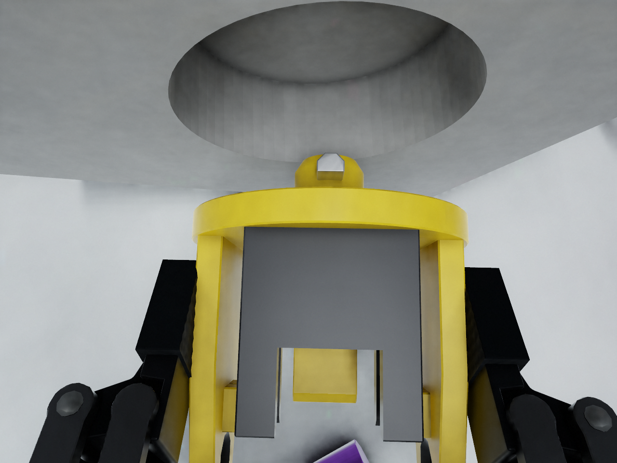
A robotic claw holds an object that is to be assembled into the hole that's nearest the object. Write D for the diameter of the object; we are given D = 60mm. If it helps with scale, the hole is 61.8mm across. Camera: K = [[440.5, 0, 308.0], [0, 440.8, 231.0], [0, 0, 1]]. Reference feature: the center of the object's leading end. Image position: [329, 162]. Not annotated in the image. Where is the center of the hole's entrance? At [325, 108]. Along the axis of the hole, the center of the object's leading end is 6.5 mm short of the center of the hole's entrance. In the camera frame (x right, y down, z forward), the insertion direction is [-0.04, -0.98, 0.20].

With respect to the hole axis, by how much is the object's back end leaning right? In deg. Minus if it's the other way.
-4

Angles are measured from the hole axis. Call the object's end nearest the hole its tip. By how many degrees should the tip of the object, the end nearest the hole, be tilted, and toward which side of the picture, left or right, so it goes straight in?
4° to the left

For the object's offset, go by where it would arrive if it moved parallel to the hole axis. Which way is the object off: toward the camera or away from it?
Away from the camera, 14 mm.

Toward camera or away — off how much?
14 mm away from the camera.

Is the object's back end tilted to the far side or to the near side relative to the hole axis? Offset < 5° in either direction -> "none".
none

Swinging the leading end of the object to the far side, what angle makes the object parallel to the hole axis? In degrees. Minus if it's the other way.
2

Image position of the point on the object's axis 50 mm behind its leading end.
[326, 385]

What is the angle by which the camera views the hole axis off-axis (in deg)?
63°

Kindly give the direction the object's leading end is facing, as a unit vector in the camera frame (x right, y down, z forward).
[0.02, -0.99, 0.17]

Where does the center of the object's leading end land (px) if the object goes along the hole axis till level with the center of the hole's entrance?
[328, 136]

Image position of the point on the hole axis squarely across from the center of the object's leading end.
[327, 138]

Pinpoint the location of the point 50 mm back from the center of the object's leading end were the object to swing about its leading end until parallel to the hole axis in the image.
[341, 387]

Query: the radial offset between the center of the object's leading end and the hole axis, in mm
14 mm
